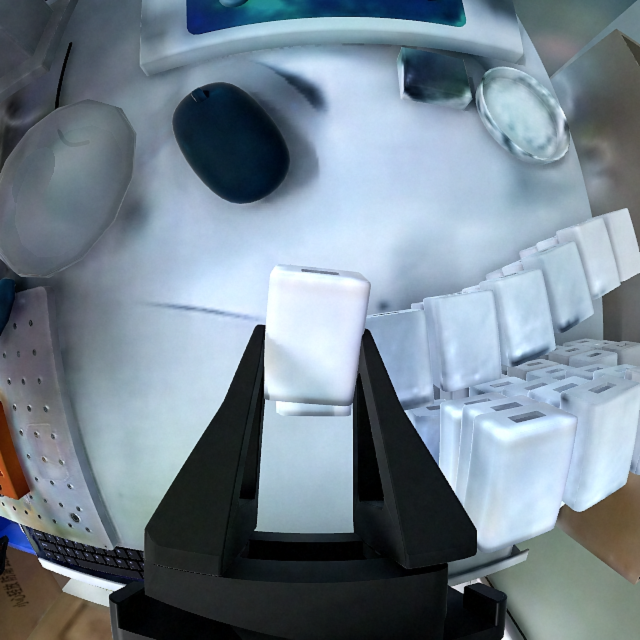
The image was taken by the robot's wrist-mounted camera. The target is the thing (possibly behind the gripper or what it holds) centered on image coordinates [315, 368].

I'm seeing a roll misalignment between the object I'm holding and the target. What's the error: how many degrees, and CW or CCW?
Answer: 6° CW
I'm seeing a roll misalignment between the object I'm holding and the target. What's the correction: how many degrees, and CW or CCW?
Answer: 6° CCW
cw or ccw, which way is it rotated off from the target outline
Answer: cw
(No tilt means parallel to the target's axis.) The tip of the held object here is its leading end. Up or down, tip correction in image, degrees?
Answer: Down 16°
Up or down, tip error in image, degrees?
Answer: Up 16°
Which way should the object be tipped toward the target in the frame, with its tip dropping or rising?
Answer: dropping
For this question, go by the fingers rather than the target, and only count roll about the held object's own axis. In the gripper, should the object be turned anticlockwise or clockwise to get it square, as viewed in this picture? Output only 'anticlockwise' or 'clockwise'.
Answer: anticlockwise
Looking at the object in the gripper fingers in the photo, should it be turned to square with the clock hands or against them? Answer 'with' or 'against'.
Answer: against
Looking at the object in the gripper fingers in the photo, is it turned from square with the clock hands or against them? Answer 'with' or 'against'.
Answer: with
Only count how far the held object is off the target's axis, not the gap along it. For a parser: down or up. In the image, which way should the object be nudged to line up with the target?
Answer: down
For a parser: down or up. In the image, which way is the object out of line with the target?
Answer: up
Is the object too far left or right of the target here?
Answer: left
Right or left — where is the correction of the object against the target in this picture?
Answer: Right
